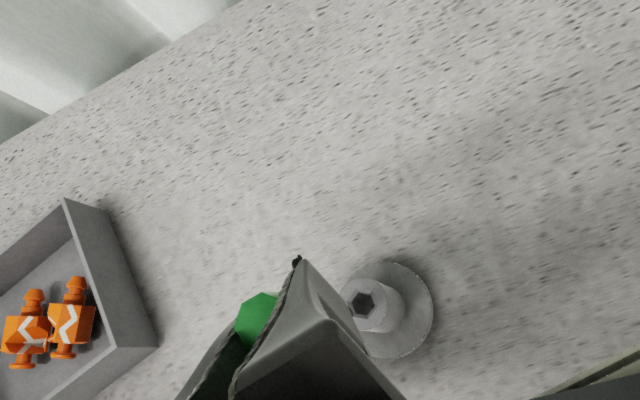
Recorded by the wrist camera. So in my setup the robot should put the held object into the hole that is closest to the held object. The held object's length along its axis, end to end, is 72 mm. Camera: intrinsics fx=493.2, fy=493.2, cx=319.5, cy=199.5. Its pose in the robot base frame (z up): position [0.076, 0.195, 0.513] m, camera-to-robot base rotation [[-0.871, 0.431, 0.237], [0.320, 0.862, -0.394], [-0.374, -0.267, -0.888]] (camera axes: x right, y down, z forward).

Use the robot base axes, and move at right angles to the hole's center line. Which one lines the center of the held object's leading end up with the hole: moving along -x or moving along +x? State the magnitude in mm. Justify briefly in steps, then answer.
Move toward the bottom of the picture ≈ -5.3 mm, along [0.56, 0.83, 0.00]
Move to the far side ≈ 0.8 mm, along [0.83, -0.56, 0.00]
x: -5.3 × 0.56 + 0.8 × 0.83 = -2.3 mm
Answer: -x, 2.3 mm

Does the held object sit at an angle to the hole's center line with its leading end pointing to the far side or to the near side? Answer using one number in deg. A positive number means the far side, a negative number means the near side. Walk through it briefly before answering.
Leading end at (350, 314)
50 mm back along its center line: (297, 321)
If it were straight, that would be at (297, 304)
The difference has a component of 3.8 px to the near side
At about 3.02 px/mm, that's 3.8 / 3.02 = 1.3 mm
Its tail end leans asin(1.3 / 50) = 1° that way, so its leading end points to the far side
Answer: 1

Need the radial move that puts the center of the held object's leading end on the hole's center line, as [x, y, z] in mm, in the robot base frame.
[-2.3, -4.8, 0.0]

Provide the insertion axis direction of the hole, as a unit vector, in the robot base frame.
[0.00, 0.00, -1.00]

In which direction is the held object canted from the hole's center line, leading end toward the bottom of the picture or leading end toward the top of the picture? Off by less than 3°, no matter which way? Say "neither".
Up
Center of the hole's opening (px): (361, 303)
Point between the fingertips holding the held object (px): (291, 295)
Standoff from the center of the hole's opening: 14.4 mm
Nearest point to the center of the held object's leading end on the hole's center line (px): (351, 300)
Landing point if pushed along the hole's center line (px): (361, 316)
